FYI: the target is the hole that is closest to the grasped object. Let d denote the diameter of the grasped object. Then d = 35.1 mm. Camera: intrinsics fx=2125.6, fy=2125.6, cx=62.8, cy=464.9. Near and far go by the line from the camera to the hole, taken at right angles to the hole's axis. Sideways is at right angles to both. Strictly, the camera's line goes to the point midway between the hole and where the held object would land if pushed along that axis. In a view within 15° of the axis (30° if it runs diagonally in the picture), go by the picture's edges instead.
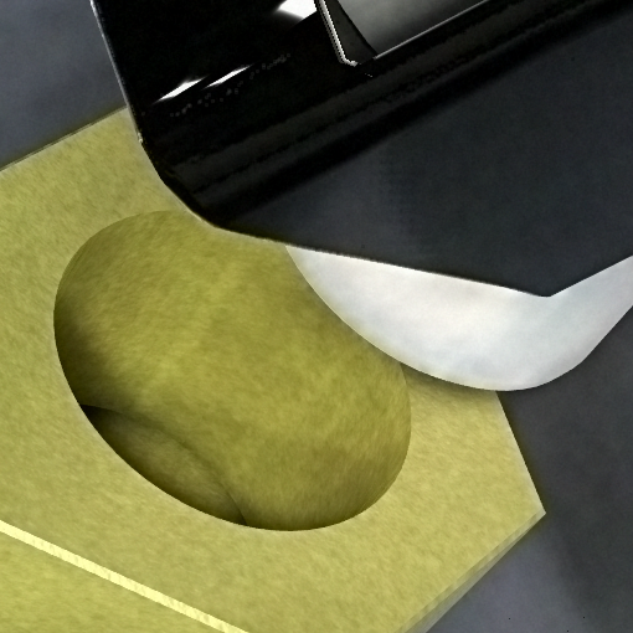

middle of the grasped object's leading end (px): (422, 240)
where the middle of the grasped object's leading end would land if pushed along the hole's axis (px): (332, 356)
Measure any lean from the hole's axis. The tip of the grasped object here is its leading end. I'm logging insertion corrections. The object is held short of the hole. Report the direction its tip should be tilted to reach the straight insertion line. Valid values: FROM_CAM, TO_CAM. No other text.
FROM_CAM
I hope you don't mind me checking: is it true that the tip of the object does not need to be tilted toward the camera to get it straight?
Yes
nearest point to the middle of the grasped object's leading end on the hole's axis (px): (322, 245)
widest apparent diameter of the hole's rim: 391 px
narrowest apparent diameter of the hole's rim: 276 px
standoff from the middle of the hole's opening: 1.79 cm
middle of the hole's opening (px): (236, 363)
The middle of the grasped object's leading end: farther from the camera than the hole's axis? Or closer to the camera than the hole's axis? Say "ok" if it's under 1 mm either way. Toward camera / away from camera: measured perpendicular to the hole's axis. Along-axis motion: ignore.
farther
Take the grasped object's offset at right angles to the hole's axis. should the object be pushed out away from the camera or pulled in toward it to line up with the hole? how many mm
pulled in toward the camera, 8.6 mm
